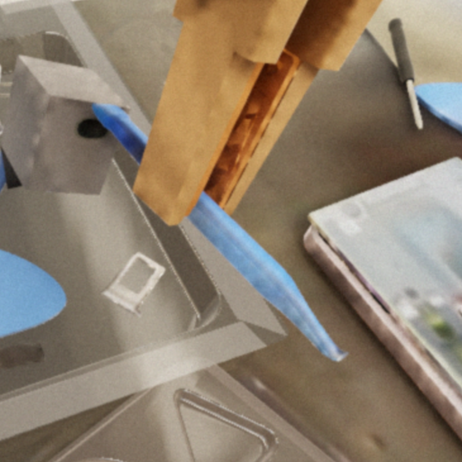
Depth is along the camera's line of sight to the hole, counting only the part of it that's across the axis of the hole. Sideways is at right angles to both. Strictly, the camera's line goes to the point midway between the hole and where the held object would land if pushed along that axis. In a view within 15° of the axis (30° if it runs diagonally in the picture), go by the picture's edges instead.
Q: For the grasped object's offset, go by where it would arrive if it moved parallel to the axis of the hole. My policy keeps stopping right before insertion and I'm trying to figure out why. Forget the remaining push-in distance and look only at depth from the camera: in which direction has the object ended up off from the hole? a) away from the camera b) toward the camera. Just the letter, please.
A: b
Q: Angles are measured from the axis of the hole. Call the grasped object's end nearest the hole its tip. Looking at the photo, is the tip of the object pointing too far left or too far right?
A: It's pointing too far left.
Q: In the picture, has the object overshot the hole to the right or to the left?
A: It has overshot to the right.
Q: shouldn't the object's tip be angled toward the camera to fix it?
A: no
